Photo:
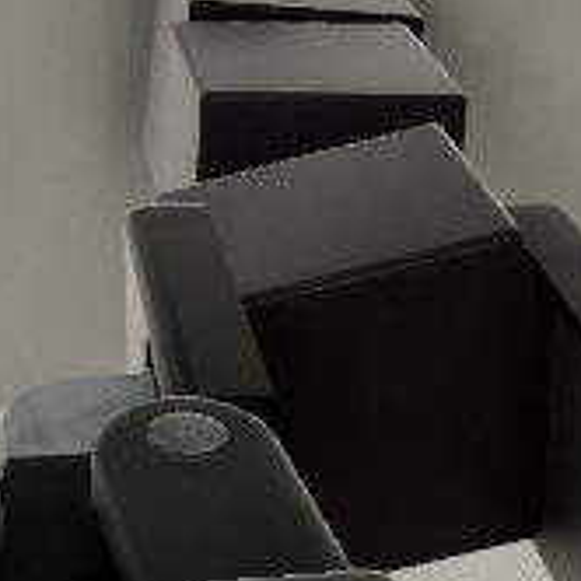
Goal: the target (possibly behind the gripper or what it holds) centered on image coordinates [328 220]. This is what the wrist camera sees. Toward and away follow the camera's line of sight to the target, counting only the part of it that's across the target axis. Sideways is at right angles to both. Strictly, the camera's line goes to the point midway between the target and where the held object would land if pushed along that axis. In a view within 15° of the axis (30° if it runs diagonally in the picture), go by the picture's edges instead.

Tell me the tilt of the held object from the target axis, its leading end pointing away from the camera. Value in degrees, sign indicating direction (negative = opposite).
0

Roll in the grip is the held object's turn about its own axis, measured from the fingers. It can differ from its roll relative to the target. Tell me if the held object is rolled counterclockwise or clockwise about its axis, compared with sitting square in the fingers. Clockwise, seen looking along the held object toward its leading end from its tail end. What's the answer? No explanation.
Counterclockwise

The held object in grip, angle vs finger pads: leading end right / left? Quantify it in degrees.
0 degrees

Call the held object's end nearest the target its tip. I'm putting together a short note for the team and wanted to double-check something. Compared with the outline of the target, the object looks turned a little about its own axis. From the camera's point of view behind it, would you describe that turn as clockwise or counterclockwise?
Counterclockwise

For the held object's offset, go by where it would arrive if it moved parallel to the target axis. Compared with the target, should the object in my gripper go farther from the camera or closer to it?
It should go farther from the camera.

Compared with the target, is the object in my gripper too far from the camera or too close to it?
It's too close to the camera.

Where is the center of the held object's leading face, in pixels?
[326, 287]

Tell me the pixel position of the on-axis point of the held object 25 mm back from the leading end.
[390, 420]

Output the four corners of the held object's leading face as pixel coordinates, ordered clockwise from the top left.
[151, 191], [438, 118], [497, 380], [218, 448]

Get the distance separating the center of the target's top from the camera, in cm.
19.6 cm

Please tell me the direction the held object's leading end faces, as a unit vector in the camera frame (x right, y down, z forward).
[0.01, -0.24, 0.97]

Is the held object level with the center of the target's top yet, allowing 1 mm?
No

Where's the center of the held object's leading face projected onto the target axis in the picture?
[365, 292]

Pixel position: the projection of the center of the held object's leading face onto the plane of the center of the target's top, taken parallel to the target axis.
[291, 215]
